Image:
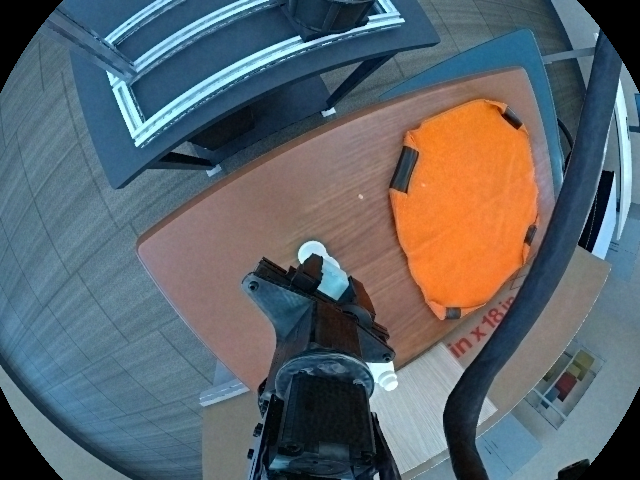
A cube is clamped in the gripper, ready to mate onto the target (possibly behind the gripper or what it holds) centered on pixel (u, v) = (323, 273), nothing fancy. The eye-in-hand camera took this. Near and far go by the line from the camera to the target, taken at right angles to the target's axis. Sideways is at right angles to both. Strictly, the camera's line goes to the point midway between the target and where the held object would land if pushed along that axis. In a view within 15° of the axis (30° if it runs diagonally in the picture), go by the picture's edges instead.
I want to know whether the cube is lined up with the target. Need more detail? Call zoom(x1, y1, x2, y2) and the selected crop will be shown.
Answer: zoom(270, 220, 370, 320)
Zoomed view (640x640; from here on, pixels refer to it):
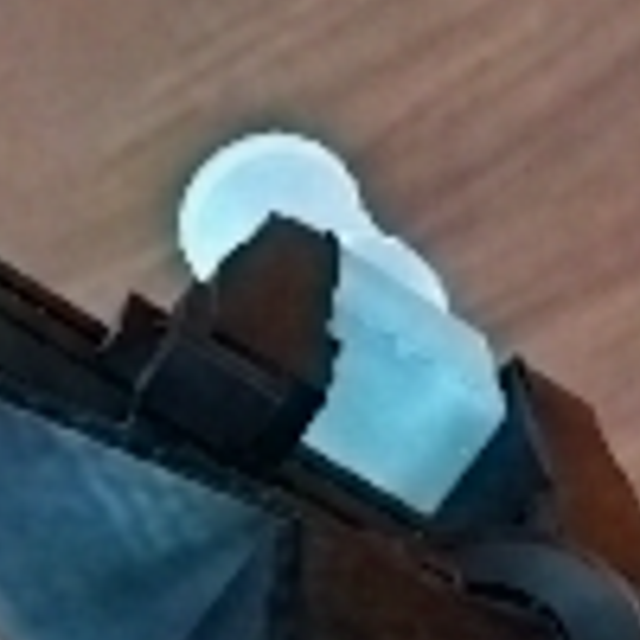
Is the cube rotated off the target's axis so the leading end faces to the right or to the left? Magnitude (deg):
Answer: 9 deg right
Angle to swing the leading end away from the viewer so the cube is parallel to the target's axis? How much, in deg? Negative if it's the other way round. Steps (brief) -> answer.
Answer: Leading end at (352, 362)
20 mm back along its center line: (357, 426)
If it were straight, that would be at (394, 433)
The difference has a component of 21.9 px toward the viewer
At about 7.55 px/mm, that's 21.9 / 7.55 = 2.9 mm
Its back end leans asin(2.9 / 20) = 8° that way, so its leading end points away from the viewer
Answer: -8
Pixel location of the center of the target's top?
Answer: (341, 341)
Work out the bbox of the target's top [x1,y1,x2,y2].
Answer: [228, 233, 451, 443]
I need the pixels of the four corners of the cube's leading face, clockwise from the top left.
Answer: (326, 231), (490, 336), (377, 485), (216, 387)
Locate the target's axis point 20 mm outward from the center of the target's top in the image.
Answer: (380, 407)
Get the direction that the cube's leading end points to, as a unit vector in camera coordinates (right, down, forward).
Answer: [-0.01, -0.22, 0.98]
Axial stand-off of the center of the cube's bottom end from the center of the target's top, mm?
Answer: 6.4 mm
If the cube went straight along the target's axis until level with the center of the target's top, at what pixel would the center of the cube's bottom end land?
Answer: (341, 342)
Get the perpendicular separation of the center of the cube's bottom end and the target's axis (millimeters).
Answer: 0.2
